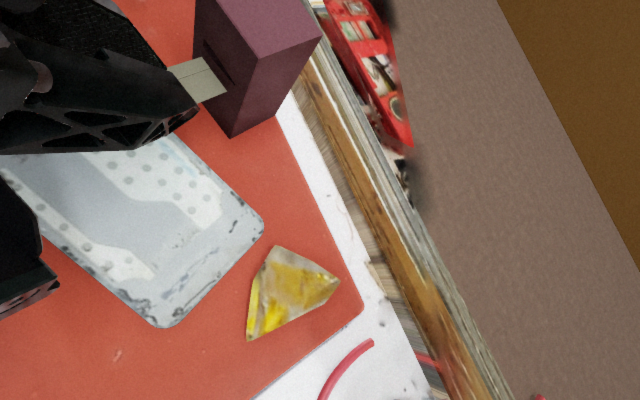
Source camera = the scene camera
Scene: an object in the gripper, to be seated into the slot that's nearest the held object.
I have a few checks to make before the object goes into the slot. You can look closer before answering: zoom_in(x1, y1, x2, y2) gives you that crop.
zoom_in(160, 30, 270, 140)
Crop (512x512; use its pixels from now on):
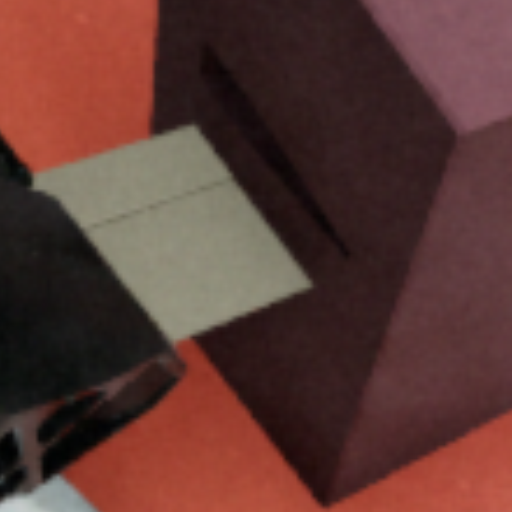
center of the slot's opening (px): [276, 158]
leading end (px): [253, 207]
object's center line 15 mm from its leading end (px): [121, 255]
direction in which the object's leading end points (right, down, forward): [0.66, -0.55, 0.51]
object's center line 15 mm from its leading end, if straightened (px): [121, 256]
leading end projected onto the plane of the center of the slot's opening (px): [266, 202]
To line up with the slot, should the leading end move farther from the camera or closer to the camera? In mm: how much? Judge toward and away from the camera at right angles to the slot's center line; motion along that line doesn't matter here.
closer, 6.3 mm
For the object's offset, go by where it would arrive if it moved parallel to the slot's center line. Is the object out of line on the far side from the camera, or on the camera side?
On the far side from the camera, 6.3 mm.
